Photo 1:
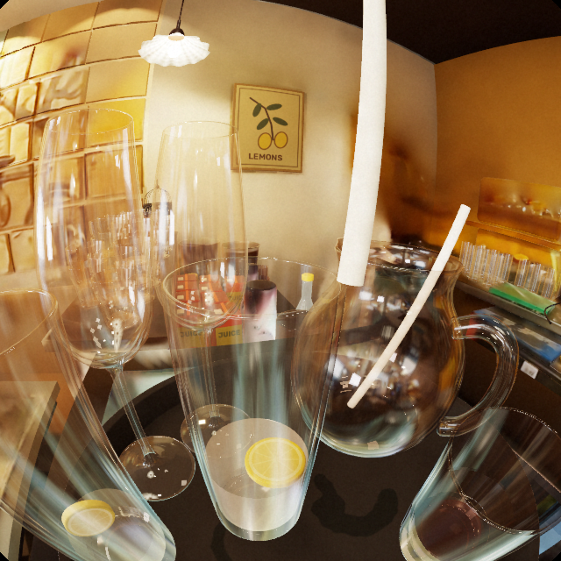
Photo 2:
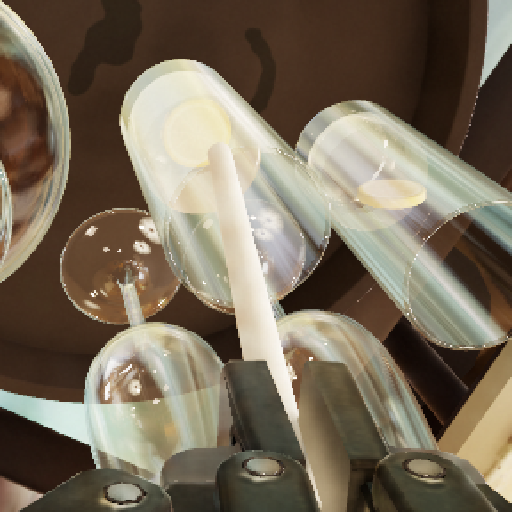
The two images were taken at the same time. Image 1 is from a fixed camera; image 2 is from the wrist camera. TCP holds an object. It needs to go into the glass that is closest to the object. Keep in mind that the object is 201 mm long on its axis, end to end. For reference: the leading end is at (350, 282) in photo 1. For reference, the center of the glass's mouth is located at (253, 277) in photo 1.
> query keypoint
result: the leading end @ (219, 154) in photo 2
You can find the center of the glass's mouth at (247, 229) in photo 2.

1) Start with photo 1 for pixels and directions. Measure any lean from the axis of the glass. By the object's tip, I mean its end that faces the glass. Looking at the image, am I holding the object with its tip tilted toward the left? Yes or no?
Yes
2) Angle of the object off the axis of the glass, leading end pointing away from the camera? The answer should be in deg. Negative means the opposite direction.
-7
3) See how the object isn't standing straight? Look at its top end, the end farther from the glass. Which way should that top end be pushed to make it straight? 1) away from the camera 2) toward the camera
2
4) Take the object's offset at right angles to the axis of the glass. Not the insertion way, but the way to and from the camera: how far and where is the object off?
7.8 mm too close to the camera
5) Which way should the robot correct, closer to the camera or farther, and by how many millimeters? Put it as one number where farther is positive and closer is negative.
+7.8 mm
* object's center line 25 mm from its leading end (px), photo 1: (363, 197)
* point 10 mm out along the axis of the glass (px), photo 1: (253, 247)
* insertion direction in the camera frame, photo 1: [-0.03, 0.95, 0.32]
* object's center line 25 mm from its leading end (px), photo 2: (223, 176)
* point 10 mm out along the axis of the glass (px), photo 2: (254, 239)
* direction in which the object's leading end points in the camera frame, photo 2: [0.05, -0.44, 0.90]
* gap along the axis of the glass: 2.9 mm
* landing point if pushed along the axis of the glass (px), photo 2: (217, 151)
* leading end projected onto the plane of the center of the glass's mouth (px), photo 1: (348, 291)
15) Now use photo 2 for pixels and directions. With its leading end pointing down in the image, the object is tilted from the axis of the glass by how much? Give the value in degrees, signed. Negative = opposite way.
0
